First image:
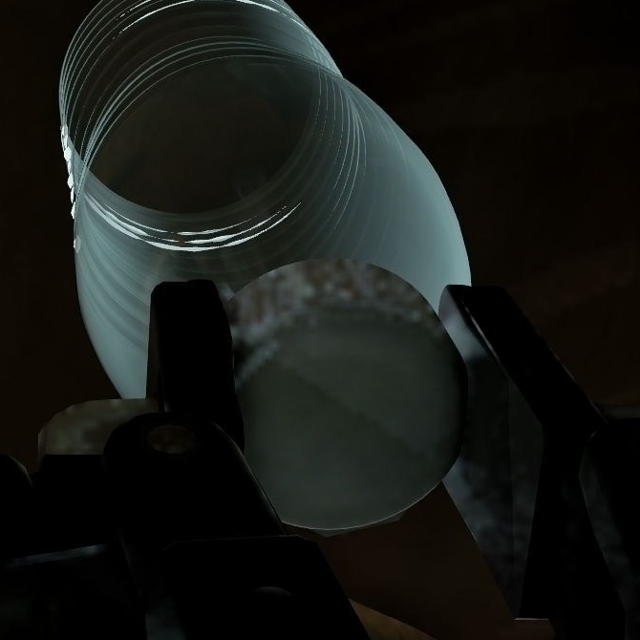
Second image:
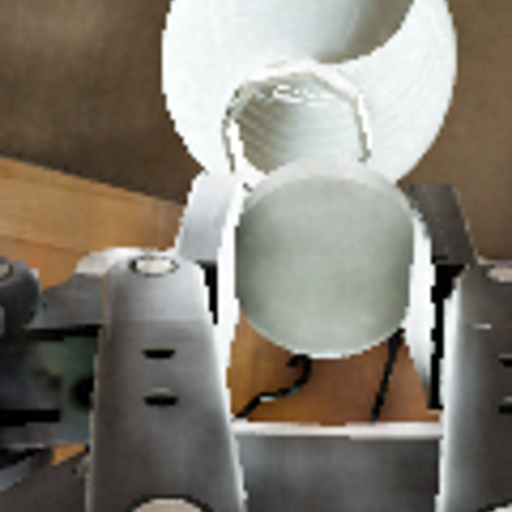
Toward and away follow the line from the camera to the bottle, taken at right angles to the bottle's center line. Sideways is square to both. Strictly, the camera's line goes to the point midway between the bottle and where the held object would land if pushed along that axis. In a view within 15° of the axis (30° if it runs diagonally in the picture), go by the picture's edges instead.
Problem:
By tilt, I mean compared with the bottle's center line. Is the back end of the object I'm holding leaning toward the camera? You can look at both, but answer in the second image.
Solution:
Yes.
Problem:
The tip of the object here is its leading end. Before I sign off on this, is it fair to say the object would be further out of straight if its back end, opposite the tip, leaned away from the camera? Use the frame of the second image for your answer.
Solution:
No
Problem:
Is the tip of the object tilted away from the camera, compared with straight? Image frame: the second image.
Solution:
Yes
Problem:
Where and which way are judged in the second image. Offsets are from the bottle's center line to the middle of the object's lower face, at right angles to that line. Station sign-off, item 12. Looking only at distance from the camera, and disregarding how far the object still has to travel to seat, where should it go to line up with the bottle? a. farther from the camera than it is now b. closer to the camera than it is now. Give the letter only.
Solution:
b
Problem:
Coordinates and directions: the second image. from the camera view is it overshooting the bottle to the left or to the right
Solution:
to the right
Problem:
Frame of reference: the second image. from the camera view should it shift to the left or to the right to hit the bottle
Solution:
to the left
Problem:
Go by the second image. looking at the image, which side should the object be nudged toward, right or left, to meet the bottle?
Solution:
left
